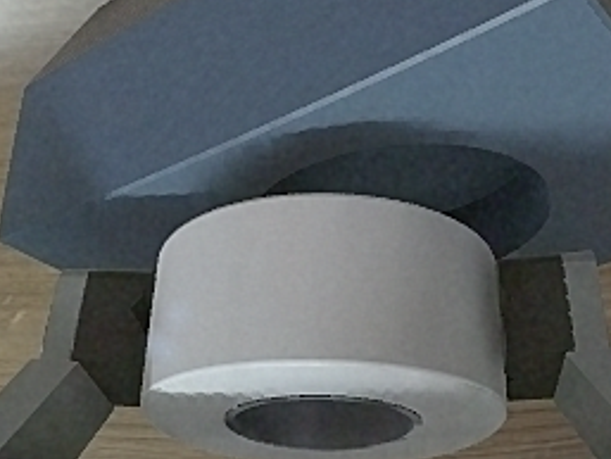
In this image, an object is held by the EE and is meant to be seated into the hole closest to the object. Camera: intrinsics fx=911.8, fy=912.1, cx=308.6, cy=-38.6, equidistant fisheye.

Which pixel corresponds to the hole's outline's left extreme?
[249, 234]

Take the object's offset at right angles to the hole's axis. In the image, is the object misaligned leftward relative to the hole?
Yes

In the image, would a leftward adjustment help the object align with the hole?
No

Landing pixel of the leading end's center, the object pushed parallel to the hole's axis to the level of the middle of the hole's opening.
[324, 197]

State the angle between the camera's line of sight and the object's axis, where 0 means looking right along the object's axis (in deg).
64

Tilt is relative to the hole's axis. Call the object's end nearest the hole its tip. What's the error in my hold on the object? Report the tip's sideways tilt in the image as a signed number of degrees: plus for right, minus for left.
3°

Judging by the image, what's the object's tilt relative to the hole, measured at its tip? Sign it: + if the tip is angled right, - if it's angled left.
3°

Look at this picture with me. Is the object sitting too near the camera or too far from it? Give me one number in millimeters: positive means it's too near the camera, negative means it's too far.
+12.1 mm

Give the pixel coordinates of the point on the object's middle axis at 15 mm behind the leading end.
[324, 364]

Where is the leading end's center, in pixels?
[327, 277]

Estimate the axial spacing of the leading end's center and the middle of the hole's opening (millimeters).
14.7

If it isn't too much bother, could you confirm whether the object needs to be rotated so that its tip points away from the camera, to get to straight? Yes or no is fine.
No

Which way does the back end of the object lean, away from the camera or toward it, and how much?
Toward the camera, 2 degrees.

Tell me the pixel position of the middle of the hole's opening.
[401, 224]

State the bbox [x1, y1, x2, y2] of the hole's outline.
[248, 143, 552, 285]
